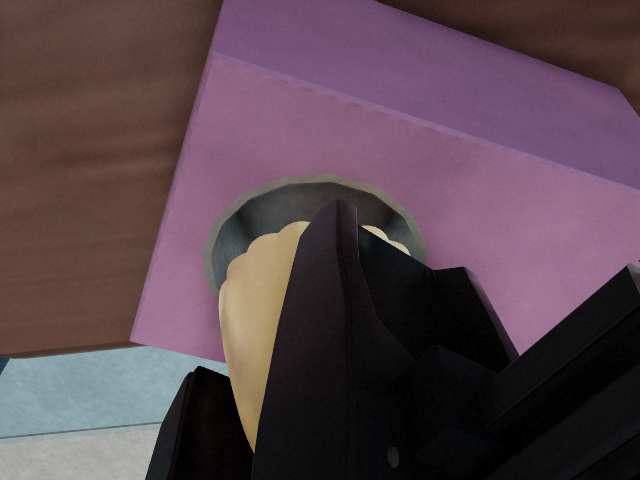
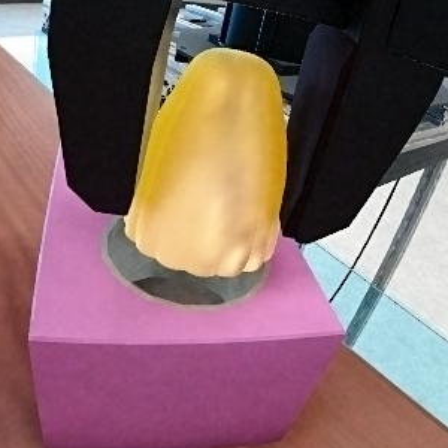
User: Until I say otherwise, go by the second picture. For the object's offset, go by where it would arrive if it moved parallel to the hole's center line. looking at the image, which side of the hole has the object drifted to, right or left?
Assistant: right
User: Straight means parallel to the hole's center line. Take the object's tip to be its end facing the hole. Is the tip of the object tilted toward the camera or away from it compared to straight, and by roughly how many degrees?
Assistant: Toward the camera, 5°
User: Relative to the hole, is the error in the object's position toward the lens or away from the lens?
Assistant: Away from the lens
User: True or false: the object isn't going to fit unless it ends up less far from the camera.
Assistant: True
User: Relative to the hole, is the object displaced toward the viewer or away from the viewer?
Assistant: Away from the viewer
